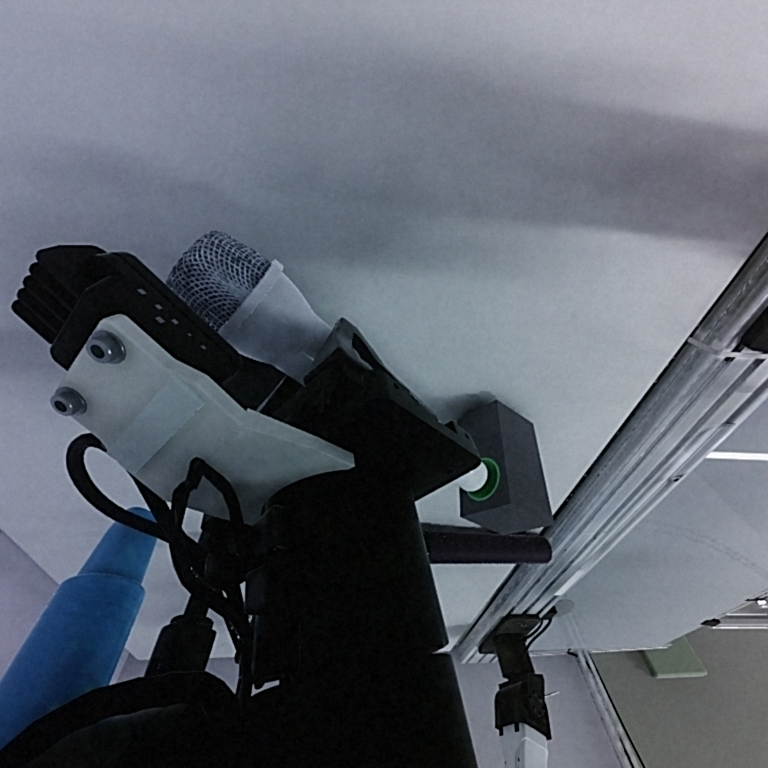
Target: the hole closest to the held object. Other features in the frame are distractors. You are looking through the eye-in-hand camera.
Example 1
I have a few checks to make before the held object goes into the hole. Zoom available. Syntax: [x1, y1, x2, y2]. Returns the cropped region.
[430, 420, 530, 520]
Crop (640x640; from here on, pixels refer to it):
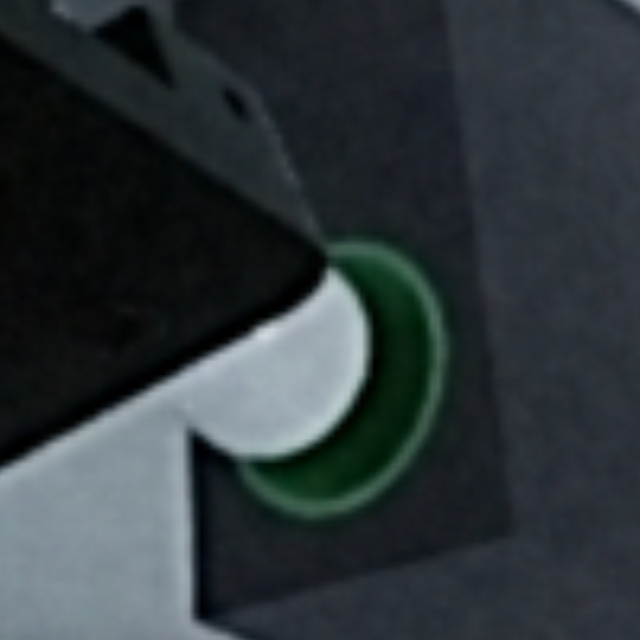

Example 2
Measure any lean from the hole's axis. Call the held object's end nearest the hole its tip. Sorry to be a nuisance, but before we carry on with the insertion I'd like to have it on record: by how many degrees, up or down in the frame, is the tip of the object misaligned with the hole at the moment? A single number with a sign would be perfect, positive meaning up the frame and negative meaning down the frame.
-7°
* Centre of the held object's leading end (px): (279, 360)
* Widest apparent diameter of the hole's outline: 253 px
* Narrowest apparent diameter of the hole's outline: 188 px
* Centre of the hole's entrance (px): (329, 375)
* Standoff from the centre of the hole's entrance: 17.4 mm

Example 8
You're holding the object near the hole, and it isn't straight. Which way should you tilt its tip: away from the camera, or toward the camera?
toward

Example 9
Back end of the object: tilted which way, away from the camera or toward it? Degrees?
Toward the camera, 6°

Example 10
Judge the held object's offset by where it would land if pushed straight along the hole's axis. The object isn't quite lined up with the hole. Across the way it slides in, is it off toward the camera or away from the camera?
toward
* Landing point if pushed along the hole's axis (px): (374, 408)
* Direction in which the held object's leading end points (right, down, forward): [0.68, 0.55, 0.48]
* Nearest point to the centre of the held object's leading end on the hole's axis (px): (235, 328)
